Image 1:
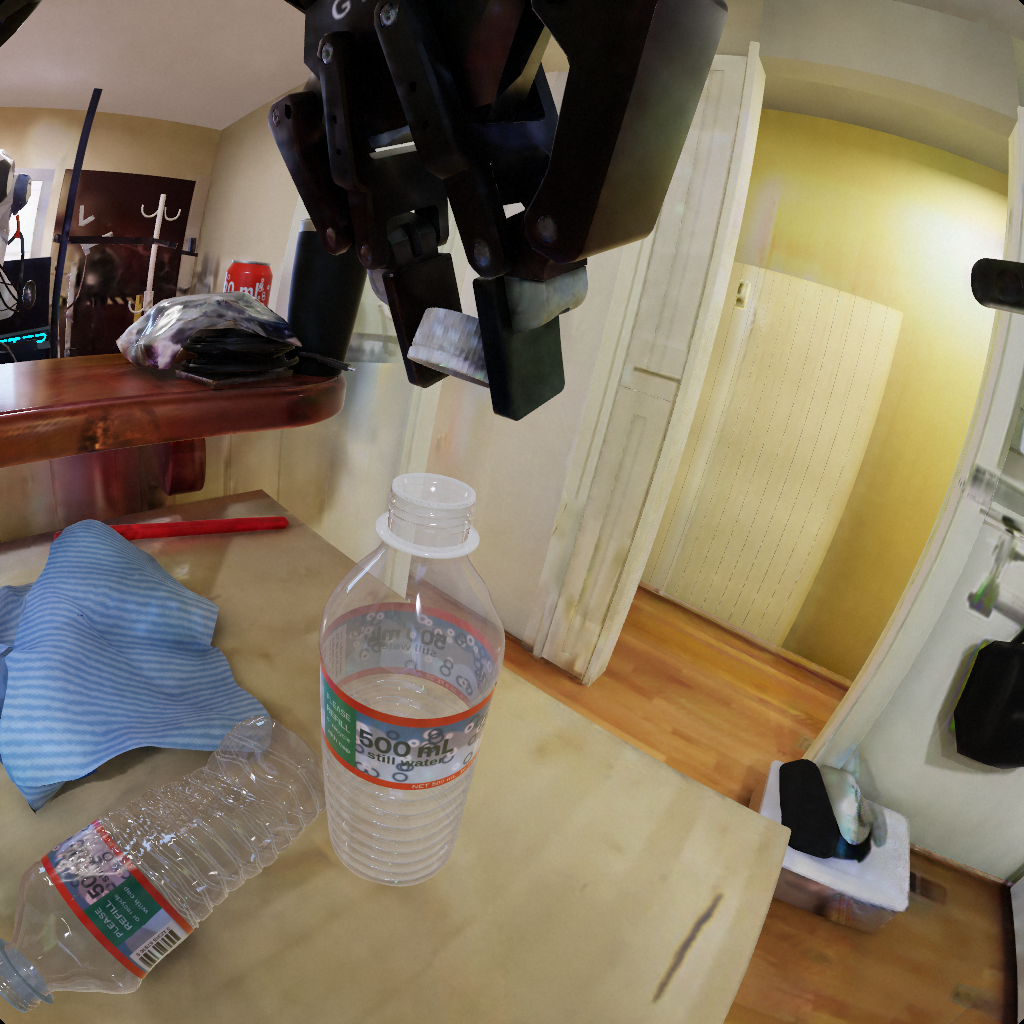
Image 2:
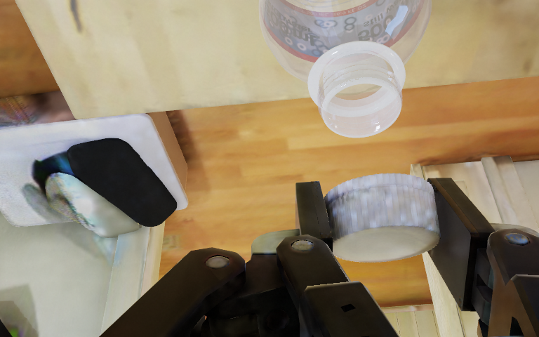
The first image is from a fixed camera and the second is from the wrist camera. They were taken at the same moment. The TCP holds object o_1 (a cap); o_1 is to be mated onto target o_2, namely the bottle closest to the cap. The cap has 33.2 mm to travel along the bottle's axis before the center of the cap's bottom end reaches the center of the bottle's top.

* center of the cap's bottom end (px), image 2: [377, 196]
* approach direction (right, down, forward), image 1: [-0.22, 0.91, 0.36]
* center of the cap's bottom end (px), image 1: [457, 375]
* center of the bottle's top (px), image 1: [434, 487]
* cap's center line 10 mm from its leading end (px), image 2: [381, 230]
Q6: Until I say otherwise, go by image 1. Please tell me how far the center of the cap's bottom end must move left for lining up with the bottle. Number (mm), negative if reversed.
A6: 1
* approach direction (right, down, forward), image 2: [-0.01, -0.76, 0.66]
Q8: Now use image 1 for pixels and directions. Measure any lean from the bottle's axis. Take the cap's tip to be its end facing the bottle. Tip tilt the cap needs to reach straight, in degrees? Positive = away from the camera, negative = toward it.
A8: +10.4°
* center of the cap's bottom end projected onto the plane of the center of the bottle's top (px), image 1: [436, 486]
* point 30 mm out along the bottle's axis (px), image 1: [453, 386]
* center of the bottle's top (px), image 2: [361, 110]
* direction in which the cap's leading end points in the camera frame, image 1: [-0.35, 0.92, 0.16]
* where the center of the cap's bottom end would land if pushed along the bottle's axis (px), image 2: [363, 114]
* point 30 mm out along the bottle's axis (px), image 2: [373, 184]
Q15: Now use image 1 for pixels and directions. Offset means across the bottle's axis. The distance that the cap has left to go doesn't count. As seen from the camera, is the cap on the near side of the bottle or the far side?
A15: far
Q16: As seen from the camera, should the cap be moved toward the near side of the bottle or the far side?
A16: near
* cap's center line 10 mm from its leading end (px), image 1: [470, 341]
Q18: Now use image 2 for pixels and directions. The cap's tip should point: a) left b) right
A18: a
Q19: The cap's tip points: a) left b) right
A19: b
